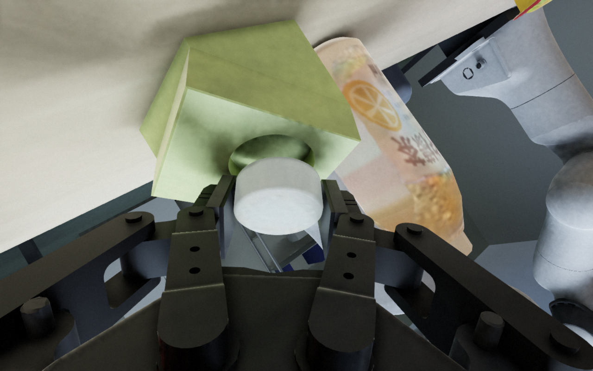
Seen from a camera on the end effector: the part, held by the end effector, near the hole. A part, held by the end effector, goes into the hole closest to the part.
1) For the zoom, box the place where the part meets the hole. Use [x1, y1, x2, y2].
[170, 50, 370, 250]
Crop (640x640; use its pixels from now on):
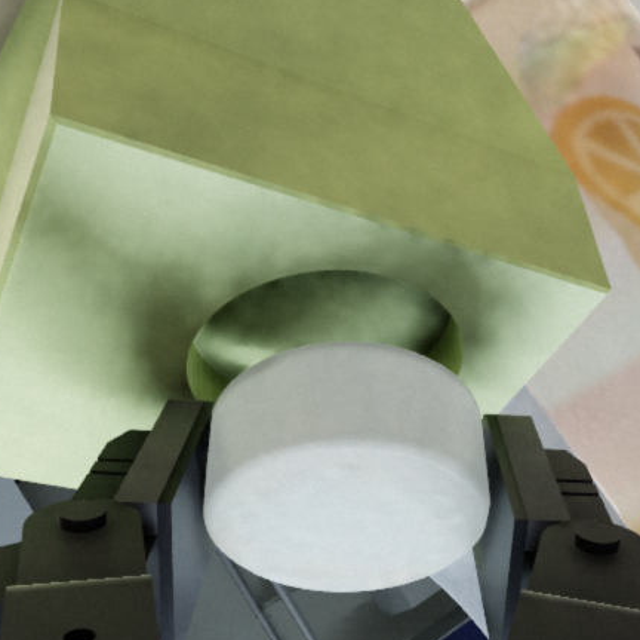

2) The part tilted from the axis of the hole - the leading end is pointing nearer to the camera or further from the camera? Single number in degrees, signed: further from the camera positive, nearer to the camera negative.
1

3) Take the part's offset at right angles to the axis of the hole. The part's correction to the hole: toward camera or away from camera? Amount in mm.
Toward camera, 3.8 mm.

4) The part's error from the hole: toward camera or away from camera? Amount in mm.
Away from camera, 3.8 mm.

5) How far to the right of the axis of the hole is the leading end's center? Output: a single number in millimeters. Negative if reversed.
1.9

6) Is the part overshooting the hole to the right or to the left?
right

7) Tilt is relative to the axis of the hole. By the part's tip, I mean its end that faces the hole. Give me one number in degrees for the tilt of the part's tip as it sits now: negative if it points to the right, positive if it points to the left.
-5°

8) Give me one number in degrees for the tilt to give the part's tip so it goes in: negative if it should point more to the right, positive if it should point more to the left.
+5°
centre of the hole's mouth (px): [326, 368]
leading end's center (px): [346, 427]
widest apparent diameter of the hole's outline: 277 px
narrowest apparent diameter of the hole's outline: 177 px
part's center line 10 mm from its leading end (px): [347, 485]
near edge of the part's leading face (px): [337, 338]
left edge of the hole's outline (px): [188, 383]
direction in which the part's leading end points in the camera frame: [-0.04, -0.80, 0.59]
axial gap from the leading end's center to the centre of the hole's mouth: 8.3 mm
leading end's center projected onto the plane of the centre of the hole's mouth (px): [341, 383]
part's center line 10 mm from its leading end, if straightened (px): [353, 485]
